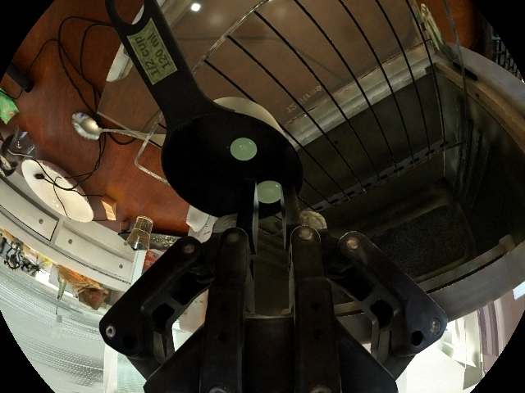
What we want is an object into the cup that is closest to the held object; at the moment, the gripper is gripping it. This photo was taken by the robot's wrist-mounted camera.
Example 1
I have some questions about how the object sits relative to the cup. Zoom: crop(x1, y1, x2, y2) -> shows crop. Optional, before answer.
crop(80, 0, 400, 320)
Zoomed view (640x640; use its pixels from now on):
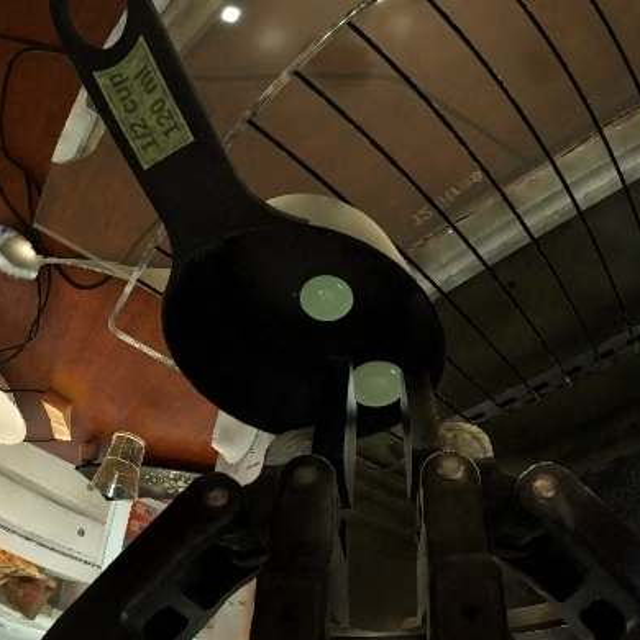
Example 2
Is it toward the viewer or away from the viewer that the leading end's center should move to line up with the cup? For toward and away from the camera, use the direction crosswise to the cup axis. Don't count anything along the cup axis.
Toward
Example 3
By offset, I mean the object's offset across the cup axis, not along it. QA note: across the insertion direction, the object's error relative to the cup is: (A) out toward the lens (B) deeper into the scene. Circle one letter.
B
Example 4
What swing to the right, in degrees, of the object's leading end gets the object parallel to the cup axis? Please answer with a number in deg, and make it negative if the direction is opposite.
0.0
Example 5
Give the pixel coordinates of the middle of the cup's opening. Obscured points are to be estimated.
(304, 362)
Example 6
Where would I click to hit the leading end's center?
(376, 376)
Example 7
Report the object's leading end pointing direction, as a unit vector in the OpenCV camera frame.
[0.00, -0.79, 0.62]
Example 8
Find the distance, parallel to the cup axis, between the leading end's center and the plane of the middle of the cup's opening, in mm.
2 mm
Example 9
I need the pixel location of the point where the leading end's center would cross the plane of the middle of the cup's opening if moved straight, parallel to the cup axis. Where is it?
(376, 371)
